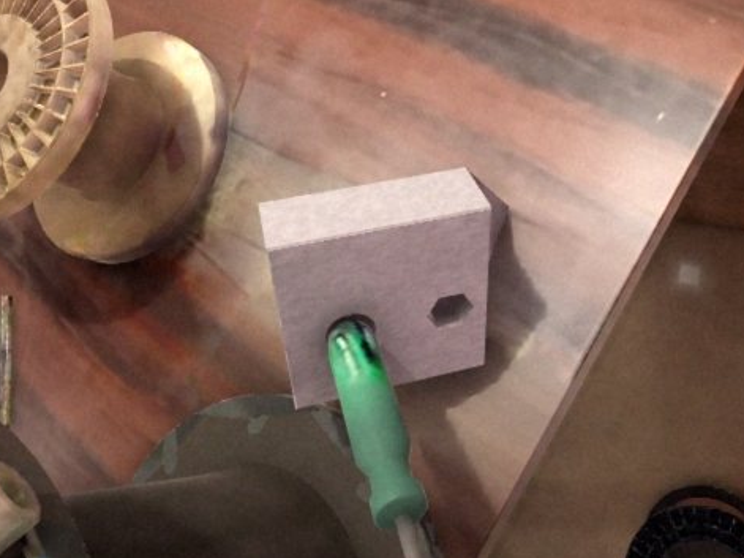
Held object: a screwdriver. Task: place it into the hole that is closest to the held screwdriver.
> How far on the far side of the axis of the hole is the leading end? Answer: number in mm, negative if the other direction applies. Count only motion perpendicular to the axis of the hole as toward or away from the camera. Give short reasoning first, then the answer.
Leading end at (348, 332), hole at (351, 333)
Gap along the axis ≈ 2.3 mm
Pushed straight in, it lands at (347, 327)
Its miss has a component of 6.7 px nearer to the camera
Scale that way ≈ 2.2 px/mm
Offset = 6.7 / 2.2 = 3.0 mm
Answer: -3.0
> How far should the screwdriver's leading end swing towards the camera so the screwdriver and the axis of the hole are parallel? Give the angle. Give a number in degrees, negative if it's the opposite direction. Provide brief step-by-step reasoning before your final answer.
Leading end at (348, 332)
50 mm back along its center line: (387, 461)
If it were straight, that would be at (385, 463)
The difference has a component of 1.6 px nearer to the camera
At about 2.28 px/mm, that's 1.6 / 2.28 = 0.7 mm
Its tail end leans asin(0.7 / 50) = 1° that way, so its leading end points further from the camera
Answer: 1
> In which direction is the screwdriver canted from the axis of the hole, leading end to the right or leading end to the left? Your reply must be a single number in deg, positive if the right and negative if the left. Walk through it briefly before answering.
Leading end at (348, 332)
50 mm back along its center line: (387, 461)
If it were straight, that would be at (385, 463)
The difference has a component of 2.0 px to the right
At about 3.84 px/mm, that's 2.0 / 3.84 = 0.5 mm
Its tail end leans asin(0.5 / 50) = 1° that way, so its leading end points to the left
Answer: -1
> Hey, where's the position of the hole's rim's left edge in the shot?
(325, 341)
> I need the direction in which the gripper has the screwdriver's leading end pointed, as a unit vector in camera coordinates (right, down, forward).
[-0.28, -0.52, 0.81]
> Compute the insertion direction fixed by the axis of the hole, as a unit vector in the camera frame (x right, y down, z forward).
[-0.27, -0.54, 0.80]
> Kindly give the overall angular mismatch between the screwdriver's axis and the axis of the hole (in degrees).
1 degree
